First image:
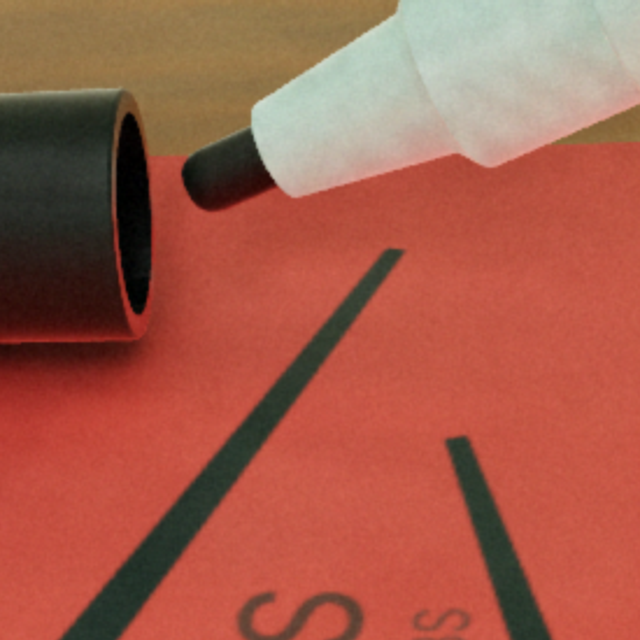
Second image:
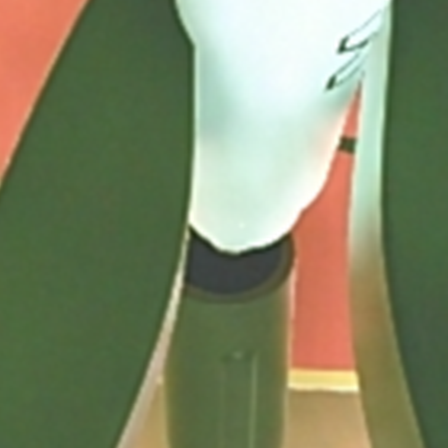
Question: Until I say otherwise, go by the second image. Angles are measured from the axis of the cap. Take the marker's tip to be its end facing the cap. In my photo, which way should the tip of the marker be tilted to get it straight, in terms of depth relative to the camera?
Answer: Toward the camera
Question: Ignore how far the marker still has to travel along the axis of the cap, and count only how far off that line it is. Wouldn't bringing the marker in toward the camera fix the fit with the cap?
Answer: No
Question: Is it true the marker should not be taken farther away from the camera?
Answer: No
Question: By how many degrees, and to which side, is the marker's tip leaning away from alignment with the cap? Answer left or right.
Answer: 3 degrees, left
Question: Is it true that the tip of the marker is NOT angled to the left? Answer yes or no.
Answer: no
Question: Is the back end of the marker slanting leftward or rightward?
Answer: It slants rightward.
